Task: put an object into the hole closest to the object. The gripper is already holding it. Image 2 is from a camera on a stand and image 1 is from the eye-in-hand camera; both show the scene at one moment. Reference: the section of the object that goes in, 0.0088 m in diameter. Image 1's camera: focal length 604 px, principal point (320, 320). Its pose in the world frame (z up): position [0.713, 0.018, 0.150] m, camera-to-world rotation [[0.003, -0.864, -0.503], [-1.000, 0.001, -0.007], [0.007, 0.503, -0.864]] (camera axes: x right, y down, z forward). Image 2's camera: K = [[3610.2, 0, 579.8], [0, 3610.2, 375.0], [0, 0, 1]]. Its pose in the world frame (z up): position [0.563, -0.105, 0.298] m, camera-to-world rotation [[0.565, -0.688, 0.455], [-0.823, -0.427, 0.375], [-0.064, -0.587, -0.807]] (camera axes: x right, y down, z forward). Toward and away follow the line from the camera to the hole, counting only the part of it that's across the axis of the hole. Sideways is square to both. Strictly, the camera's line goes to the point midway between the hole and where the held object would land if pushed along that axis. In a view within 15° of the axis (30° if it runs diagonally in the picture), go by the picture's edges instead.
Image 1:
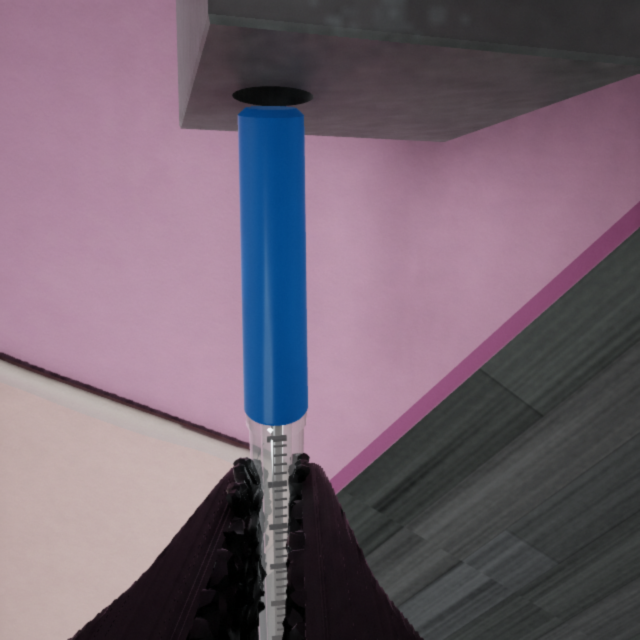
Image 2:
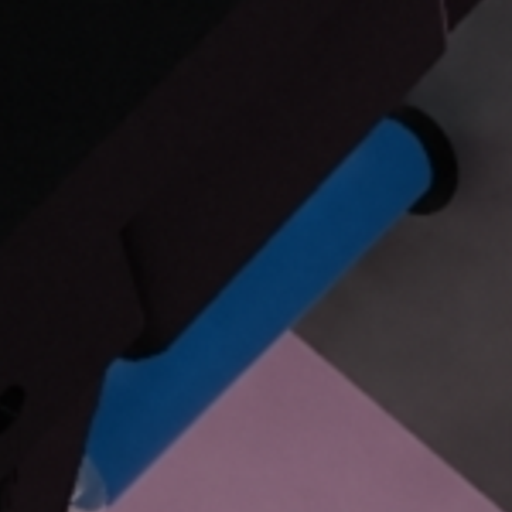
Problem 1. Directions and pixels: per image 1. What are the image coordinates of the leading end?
(271, 107)
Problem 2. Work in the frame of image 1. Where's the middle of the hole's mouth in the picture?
(273, 96)
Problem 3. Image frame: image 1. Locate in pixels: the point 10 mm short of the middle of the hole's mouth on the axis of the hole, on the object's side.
(273, 182)
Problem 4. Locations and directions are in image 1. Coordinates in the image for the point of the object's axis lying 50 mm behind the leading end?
(277, 460)
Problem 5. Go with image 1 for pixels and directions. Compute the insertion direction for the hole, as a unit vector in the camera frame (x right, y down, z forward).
[0.00, -0.99, -0.12]
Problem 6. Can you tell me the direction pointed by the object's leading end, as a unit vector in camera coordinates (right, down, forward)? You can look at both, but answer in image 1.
[0.01, -0.92, -0.40]
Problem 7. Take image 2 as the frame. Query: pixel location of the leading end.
(398, 148)
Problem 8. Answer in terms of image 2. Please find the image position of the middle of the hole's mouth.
(409, 159)
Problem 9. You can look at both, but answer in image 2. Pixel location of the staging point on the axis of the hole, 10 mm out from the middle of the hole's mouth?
(335, 204)
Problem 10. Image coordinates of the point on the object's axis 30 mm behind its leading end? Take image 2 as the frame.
(158, 376)
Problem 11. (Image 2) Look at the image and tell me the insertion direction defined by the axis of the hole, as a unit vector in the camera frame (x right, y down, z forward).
[0.54, -0.40, 0.74]
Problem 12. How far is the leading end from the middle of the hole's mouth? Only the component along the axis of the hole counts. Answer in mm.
1.6 mm
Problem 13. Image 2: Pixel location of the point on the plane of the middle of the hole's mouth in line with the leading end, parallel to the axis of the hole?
(410, 141)
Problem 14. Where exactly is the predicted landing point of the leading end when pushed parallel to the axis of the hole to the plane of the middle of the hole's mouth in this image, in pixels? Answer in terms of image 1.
(270, 93)
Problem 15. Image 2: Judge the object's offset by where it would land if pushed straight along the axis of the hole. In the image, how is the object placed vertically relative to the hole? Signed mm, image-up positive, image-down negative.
+1.2 mm
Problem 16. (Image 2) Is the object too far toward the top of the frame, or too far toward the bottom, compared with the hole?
Too far toward the top
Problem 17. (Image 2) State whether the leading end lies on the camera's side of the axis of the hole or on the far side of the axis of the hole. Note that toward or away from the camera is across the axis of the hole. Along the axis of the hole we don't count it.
camera's side
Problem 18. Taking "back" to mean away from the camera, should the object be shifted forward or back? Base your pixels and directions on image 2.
back
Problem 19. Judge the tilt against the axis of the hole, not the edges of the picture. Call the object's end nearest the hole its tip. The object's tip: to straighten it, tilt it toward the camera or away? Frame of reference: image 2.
Away, by 13°.
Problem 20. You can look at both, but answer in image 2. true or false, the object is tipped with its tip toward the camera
true
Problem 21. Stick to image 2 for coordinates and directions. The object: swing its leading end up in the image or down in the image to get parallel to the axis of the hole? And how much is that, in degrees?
down, 10 degrees
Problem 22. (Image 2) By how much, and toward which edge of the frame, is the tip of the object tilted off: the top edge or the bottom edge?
10° toward the top edge
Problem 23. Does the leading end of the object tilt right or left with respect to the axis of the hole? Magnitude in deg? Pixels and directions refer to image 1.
0 degrees
